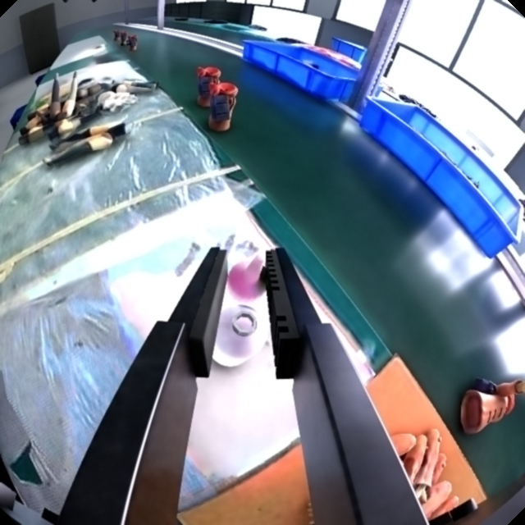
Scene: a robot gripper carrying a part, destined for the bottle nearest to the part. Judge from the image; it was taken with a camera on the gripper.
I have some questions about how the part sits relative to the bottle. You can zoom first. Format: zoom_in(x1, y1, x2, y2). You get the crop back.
zoom_in(140, 150, 350, 360)
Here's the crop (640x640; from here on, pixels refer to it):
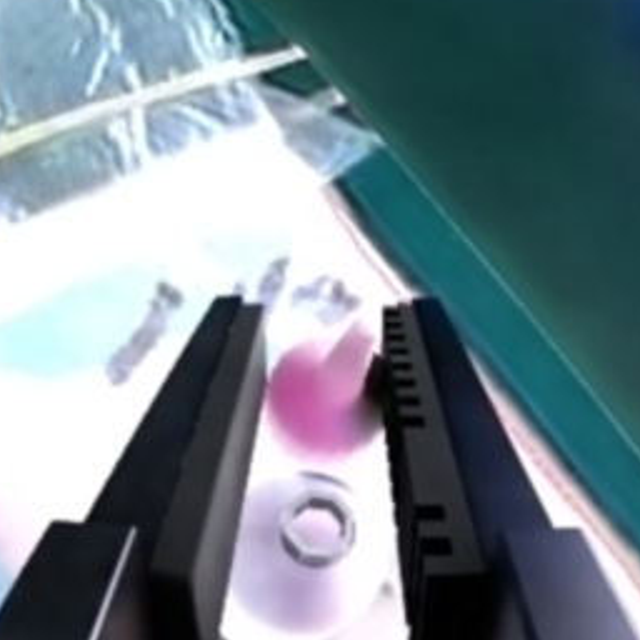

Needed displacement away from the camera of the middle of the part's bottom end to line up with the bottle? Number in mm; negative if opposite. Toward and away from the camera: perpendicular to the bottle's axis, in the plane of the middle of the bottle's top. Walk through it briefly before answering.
Bottom at [321, 410], bottle at [319, 522]
Gap along the axis ≈ 32.7 mm
Pushed straight on, it lands at [302, 490]
Its miss has a component of 26.8 px away from the camera
Scale that way ≈ 5.31 px/mm
Offset = 26.8 / 5.31 = 5.0 mm
So: -5.0

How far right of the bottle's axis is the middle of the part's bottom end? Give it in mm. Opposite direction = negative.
-4.3

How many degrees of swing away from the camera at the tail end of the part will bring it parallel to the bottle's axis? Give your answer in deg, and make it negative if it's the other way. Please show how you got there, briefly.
Bottom at [321, 410]
30 mm back along its center line: [355, 340]
If it were straight, that would be at [350, 284]
The difference has a component of 48.4 px toward the camera
At about 8.0 px/mm, that's 48.4 / 8.0 = 6.0 mm
Its tail end leans asin(6.0 / 30) = 12° that way, so its bottom points away from the camera
So: 12

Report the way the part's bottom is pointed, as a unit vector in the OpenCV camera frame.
[-0.18, 0.32, 0.93]

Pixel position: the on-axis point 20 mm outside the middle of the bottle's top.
[331, 483]
